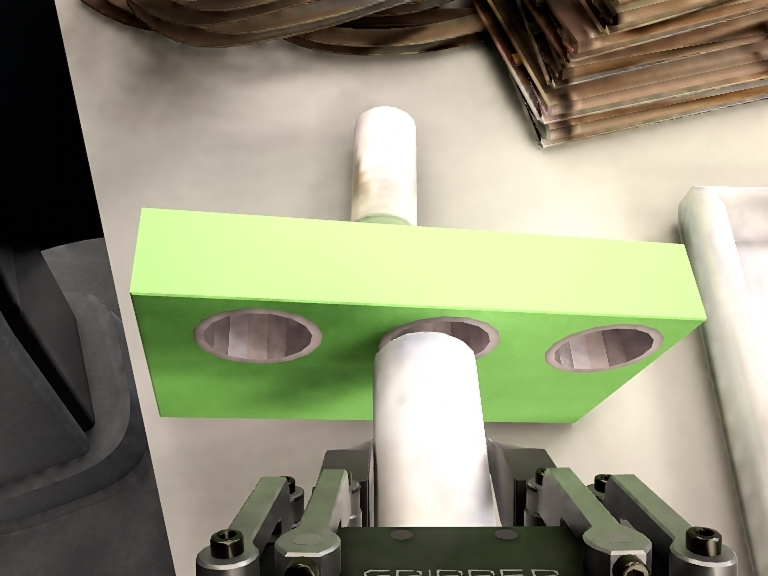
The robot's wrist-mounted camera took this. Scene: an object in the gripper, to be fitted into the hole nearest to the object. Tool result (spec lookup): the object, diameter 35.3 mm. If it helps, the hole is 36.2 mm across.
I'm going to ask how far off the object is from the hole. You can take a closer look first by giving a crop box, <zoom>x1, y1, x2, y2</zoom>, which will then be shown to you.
<zoom>190, 176, 590, 576</zoom>
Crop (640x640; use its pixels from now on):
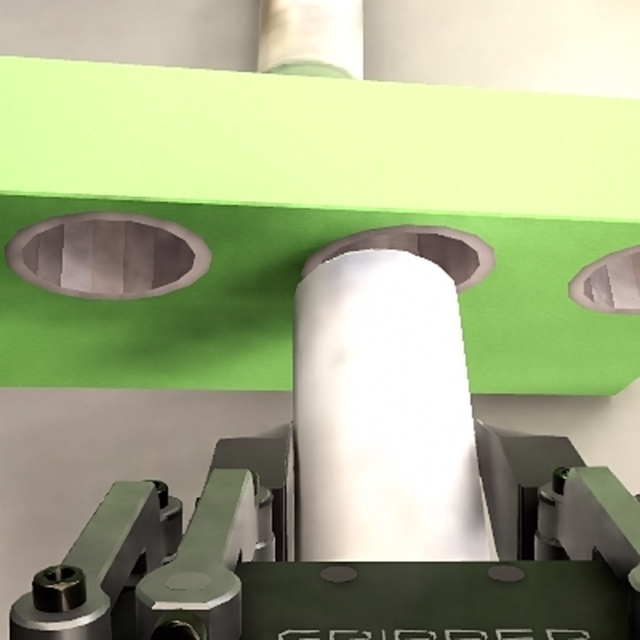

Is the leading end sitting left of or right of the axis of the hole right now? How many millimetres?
Left, 6 mm

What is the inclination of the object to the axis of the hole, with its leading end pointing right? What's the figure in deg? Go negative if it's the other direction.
0.8

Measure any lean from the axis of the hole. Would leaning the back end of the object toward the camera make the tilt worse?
Yes

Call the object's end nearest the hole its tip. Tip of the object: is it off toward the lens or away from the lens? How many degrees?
Away from the lens, 11.4°

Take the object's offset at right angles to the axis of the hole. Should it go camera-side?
No.
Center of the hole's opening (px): (398, 269)
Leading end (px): (374, 292)
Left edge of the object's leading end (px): (295, 298)
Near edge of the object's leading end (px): (369, 244)
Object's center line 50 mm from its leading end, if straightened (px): (394, 525)
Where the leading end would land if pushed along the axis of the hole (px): (371, 261)
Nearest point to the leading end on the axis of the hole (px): (401, 299)
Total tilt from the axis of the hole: 11.5°
